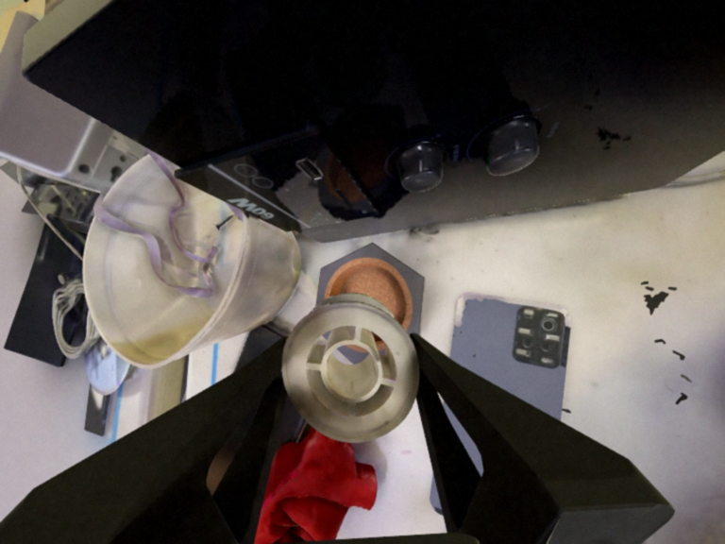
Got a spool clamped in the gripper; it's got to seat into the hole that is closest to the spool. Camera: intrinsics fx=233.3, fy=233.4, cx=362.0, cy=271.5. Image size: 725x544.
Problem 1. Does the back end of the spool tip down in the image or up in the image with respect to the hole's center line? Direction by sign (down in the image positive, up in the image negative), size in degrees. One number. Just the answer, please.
11.4

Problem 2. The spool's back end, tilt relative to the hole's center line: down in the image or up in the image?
down
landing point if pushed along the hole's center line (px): (369, 335)
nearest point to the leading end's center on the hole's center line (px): (346, 304)
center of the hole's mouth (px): (365, 303)
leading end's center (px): (351, 346)
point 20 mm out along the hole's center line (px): (356, 304)
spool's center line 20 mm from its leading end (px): (350, 359)

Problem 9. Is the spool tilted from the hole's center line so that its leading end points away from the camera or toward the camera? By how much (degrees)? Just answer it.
16.0° away

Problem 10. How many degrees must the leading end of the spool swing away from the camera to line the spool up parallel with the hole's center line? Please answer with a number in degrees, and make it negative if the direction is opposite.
-16.0
